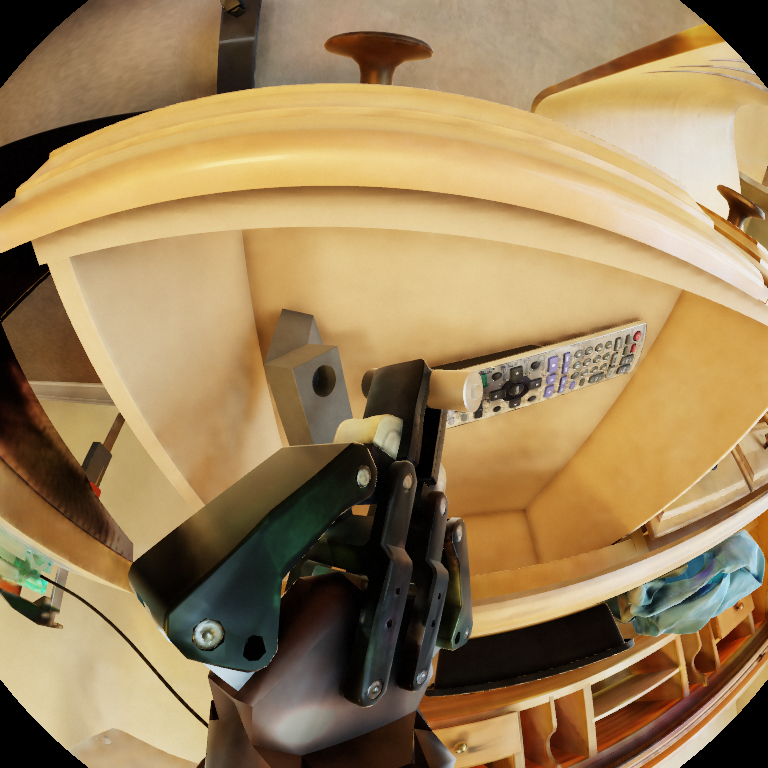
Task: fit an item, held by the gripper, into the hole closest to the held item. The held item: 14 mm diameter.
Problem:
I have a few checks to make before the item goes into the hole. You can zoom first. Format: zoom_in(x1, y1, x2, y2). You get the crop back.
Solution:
zoom_in(260, 260, 500, 500)
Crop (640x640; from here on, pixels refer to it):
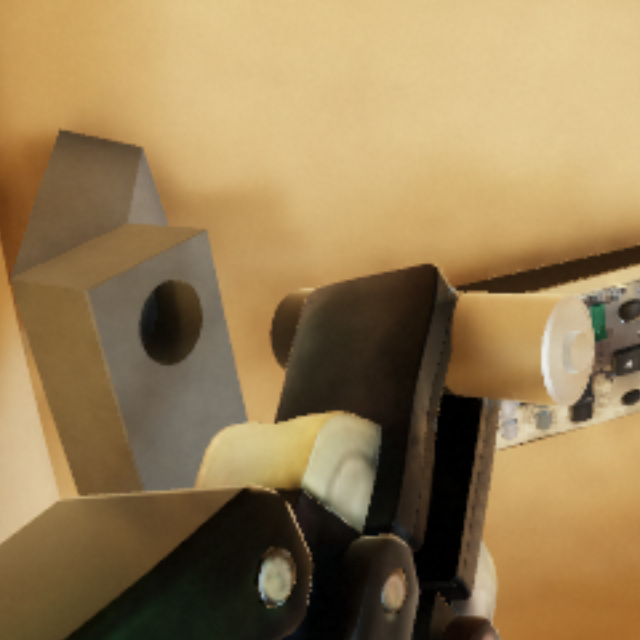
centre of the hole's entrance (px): (172, 322)
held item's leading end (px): (301, 333)
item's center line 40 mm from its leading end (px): (518, 347)
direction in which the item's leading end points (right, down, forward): [-0.73, -0.05, 0.68]
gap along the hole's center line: 25.9 mm
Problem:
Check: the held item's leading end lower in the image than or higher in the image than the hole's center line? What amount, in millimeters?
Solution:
higher, 1.9 mm
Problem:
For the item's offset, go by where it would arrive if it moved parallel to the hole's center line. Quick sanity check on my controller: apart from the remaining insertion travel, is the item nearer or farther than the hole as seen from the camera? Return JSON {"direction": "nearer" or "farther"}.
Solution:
{"direction": "farther"}
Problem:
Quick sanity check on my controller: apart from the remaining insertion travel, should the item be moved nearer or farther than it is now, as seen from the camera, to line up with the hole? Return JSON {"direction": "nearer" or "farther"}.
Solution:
{"direction": "nearer"}
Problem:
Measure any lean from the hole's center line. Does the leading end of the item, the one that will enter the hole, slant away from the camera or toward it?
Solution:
away
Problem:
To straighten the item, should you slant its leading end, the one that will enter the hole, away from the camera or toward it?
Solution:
toward
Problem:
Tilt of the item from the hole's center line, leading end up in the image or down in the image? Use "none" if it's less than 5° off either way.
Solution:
none
